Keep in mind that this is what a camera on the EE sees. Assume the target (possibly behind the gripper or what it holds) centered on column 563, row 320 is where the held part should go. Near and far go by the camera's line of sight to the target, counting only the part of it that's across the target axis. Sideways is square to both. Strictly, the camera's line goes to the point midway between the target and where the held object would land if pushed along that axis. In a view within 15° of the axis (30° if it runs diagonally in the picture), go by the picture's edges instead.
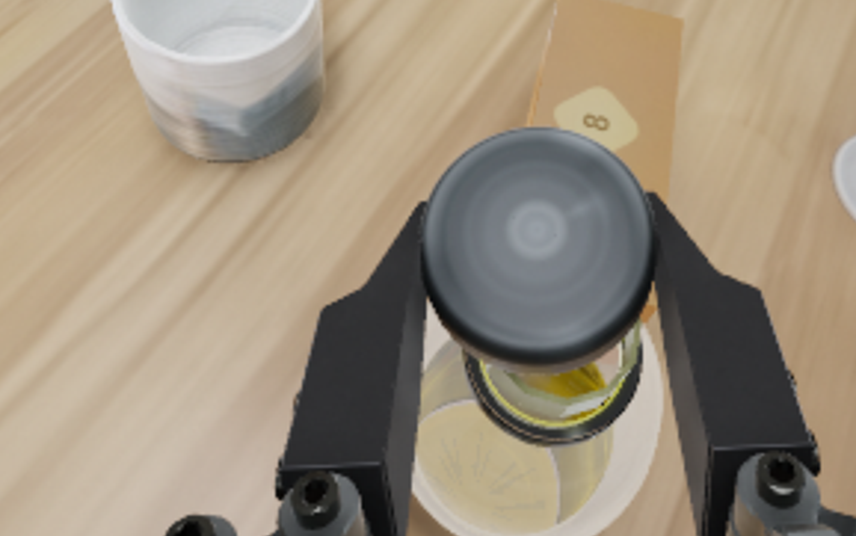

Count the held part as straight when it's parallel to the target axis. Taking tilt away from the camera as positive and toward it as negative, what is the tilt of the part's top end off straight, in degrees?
-10°
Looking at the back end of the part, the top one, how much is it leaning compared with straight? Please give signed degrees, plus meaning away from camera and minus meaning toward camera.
-10°
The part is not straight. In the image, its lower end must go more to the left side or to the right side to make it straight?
left
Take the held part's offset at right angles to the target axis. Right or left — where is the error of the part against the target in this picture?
Left
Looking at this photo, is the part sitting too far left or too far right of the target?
It's sitting too far left.
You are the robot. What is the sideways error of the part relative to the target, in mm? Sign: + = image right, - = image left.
-10 mm
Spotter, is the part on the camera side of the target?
Yes
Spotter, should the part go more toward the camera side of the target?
No
